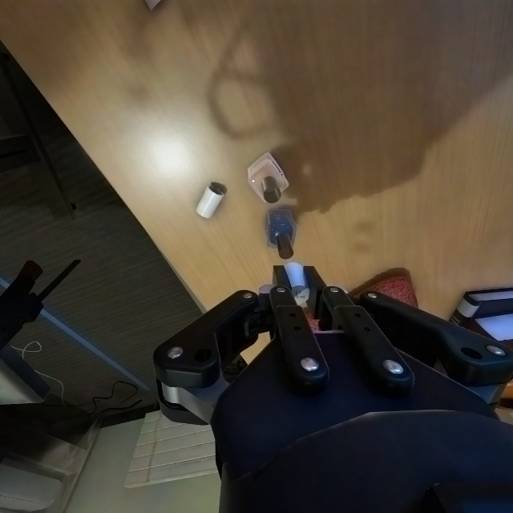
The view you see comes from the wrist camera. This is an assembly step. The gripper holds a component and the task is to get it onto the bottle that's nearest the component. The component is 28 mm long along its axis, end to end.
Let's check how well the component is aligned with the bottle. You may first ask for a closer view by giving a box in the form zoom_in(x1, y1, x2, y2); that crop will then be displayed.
zoom_in(240, 210, 340, 310)
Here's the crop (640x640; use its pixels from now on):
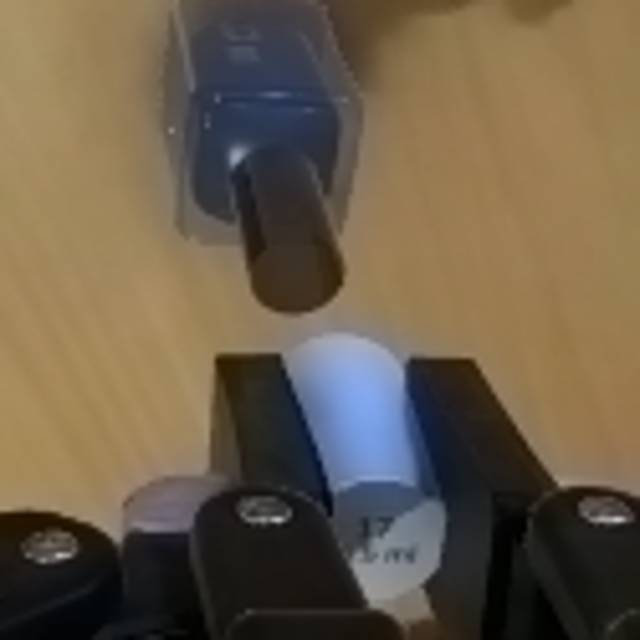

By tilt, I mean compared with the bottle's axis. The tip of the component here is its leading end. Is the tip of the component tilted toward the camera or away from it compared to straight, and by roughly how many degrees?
Away from the camera, 5°

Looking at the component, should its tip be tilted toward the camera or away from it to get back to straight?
toward

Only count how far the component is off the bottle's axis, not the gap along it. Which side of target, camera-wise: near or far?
Near.

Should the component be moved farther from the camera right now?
Yes

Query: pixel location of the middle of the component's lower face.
(333, 395)

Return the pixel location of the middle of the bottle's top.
(297, 276)

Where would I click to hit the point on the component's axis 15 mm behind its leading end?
(353, 471)

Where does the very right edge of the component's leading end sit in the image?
(404, 377)

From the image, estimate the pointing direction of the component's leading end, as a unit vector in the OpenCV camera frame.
[-0.01, -0.50, 0.87]

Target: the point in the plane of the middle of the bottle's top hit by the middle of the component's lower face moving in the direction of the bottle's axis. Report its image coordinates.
(297, 265)

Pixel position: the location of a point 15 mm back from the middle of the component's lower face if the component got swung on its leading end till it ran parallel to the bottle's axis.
(357, 479)

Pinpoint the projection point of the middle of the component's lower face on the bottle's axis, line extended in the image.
(333, 406)
